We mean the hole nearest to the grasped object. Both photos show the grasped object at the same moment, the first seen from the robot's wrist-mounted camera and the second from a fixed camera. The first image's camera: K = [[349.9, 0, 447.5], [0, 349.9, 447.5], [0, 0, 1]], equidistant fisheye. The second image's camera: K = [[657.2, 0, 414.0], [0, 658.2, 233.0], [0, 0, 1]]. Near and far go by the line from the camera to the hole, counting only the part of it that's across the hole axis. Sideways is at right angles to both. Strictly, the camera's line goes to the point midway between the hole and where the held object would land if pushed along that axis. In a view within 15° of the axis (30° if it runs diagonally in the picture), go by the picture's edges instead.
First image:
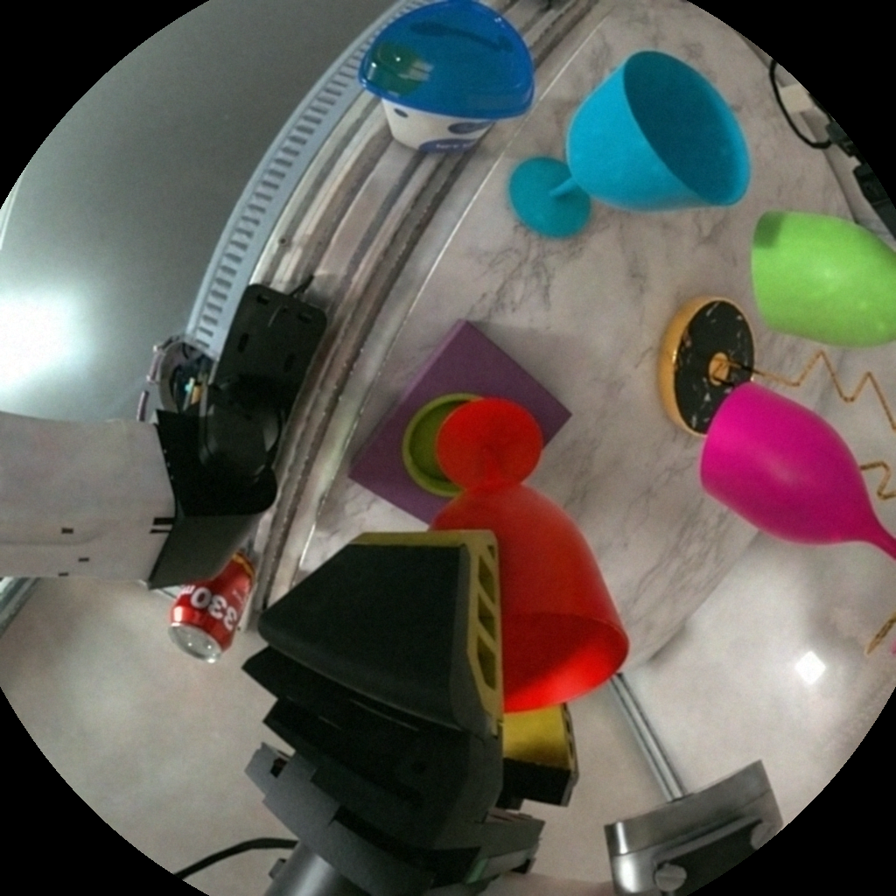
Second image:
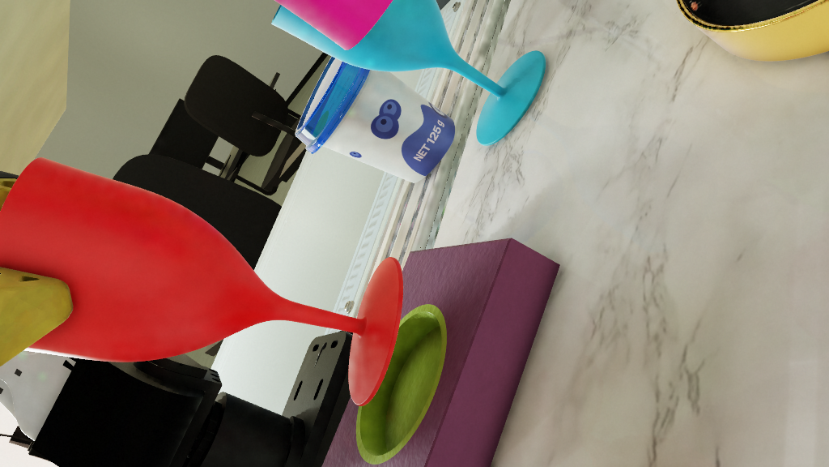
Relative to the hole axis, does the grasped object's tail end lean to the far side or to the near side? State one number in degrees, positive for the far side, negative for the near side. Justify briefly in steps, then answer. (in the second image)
If it were straight, the grasped object would be seen about 69° from end-on
It's seen about 74° from end-on
Its tail end leans 74 - 69 = 5° to the far side, so its leading end points to the near side
Final answer: 5

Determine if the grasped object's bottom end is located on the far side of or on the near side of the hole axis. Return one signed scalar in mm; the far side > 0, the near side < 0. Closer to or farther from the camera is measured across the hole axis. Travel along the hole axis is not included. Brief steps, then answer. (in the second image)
The second image: leading end at (376, 330), hole at (398, 380)
The first image: leading end at (489, 448), hole at (459, 448)
Let g be the gap along the axis, d the offset away from the second image's camera, and s the offset downward in the second image
s ≈ -18.7 mm
In the second image it looks 20.4 mm out along the axis: 0.91 g + 0.41 d + 0.01 s = 20.4
In the first image it looks 9.0 mm out along the axis: 0.43 g - 0.83 d + 0.37 s = 9.0
Solving: g = 25.3 mm, d = -6.0 mm
Final answer: -6.0

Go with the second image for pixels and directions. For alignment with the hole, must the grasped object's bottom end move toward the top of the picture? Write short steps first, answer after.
Leading end at (376, 330), hole at (398, 380)
Gap along the axis ≈ 25.3 mm
Pushed straight in, it lands at (417, 349)
Its miss has a component of 36.5 px toward the top of the picture
Scale that way ≈ 1.95 px/mm
Offset = 36.5 / 1.95 = 18.7 mm
Final answer: no
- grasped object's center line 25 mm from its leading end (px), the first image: (491, 466)
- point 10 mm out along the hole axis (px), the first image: (461, 453)
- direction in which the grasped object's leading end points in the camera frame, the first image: [0.05, -0.47, 0.88]
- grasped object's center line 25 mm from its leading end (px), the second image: (328, 319)
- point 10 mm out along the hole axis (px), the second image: (382, 373)
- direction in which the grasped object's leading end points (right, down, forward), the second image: [0.92, 0.25, 0.29]
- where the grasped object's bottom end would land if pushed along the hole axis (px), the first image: (481, 435)

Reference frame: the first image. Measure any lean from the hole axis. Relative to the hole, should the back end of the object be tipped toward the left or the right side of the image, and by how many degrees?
Toward the right side, 12 degrees
